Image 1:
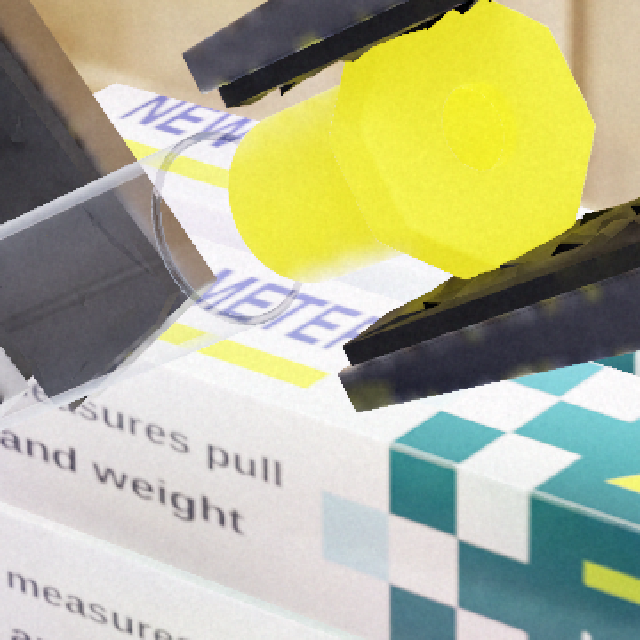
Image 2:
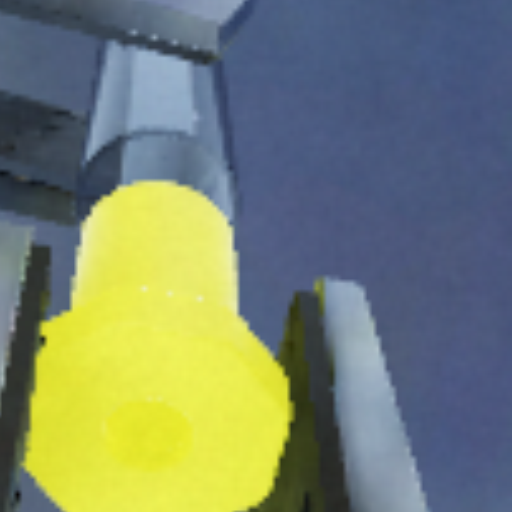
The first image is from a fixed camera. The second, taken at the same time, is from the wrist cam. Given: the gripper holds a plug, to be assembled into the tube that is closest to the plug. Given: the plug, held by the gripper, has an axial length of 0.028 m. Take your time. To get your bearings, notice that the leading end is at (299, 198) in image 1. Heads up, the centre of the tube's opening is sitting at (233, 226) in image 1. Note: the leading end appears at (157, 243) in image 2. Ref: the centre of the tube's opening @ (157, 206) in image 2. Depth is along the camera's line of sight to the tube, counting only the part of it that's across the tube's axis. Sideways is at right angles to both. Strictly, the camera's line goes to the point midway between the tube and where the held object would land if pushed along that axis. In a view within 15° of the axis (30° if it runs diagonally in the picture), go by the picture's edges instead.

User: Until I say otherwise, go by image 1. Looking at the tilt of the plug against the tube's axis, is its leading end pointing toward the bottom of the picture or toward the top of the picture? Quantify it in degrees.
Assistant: up, 1.1°

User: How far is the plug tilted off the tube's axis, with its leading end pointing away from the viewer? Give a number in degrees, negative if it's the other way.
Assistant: 9.0

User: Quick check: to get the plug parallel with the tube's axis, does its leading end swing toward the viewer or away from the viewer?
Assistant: toward

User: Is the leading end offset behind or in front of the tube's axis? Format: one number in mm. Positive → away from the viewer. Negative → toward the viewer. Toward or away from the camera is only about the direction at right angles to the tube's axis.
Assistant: 0.0
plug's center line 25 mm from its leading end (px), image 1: (457, 135)
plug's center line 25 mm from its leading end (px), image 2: (149, 408)
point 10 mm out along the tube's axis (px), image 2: (156, 246)
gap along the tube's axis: 9.3 mm
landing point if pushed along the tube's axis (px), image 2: (157, 206)
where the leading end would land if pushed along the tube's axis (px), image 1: (234, 227)

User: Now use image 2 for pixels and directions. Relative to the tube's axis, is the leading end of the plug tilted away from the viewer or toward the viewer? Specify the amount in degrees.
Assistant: toward, 9.0°

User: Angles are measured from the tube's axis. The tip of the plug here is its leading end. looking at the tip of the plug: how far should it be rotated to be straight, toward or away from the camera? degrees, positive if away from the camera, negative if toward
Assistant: +9.0°

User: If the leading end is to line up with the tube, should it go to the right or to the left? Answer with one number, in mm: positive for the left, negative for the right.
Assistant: 0.1

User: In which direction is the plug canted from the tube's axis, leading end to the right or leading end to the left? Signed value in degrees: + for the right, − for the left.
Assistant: 1.0
